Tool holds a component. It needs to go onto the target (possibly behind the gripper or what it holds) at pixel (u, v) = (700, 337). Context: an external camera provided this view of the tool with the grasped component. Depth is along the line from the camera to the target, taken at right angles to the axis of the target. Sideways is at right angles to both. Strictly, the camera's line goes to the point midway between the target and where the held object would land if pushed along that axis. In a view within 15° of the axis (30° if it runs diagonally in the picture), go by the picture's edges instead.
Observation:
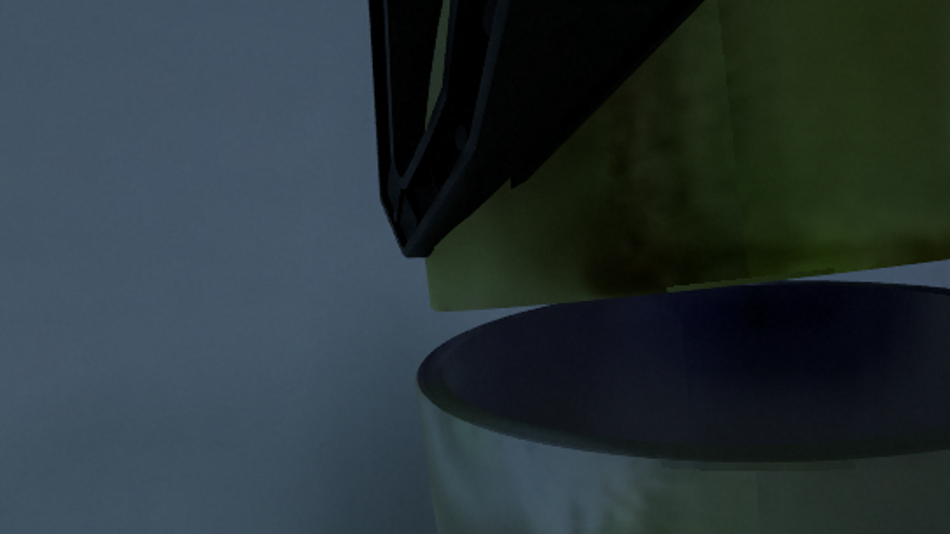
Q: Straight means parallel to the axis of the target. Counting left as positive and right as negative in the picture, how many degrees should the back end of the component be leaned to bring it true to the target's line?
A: -2°

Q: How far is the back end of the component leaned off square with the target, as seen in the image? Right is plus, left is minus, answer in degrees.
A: -2°

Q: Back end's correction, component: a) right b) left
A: a

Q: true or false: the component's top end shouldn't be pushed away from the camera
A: true

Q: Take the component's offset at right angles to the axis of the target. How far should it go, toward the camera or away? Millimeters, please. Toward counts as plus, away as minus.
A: +10 mm

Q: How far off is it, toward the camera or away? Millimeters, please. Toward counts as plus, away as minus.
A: -10 mm

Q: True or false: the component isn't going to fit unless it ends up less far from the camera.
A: True
